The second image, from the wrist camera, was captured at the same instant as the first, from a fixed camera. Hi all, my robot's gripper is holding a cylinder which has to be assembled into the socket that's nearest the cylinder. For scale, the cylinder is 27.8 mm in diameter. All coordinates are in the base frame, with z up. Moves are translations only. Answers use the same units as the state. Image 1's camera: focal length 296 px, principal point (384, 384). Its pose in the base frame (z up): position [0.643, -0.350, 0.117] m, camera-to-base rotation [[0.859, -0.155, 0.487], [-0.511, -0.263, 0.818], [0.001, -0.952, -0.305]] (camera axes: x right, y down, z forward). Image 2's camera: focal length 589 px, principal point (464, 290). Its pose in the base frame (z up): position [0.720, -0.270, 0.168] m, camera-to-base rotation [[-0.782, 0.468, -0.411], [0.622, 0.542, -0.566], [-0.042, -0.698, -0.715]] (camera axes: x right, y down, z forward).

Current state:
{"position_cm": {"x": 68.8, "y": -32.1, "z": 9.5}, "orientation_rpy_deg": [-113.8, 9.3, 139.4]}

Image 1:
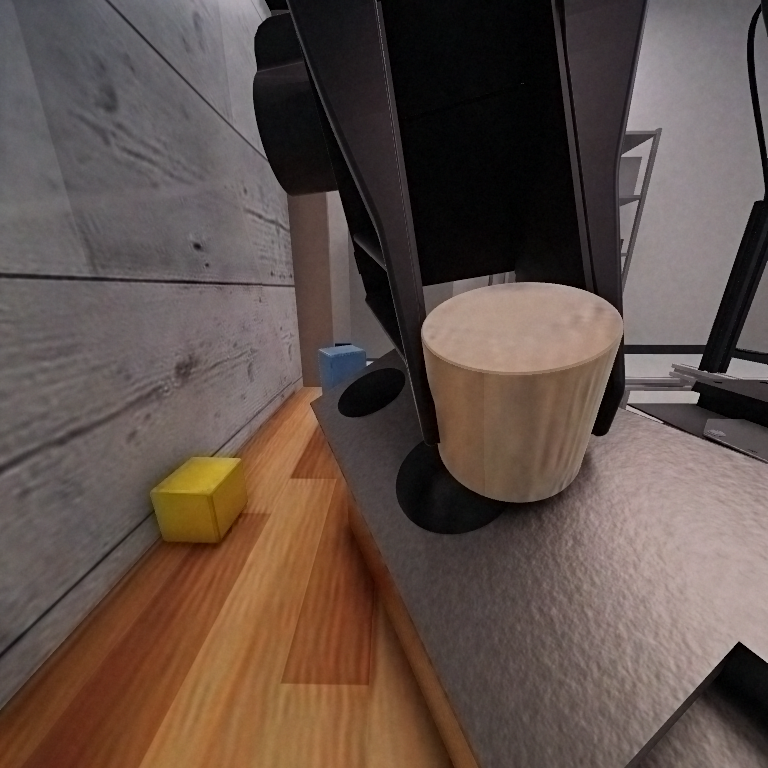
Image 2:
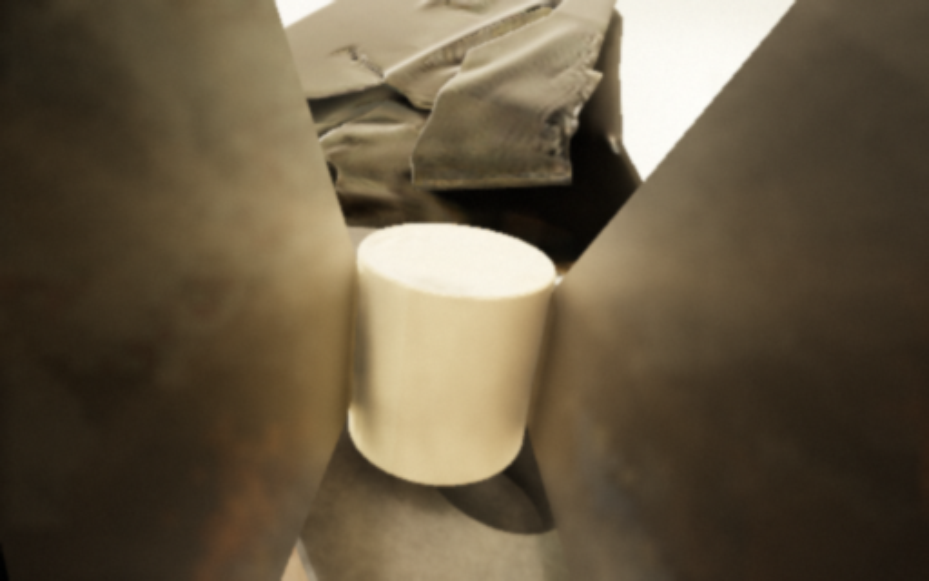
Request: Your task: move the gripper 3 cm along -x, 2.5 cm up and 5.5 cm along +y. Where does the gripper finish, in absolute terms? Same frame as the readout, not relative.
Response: {"x": 65.8, "y": -26.6, "z": 12.0}
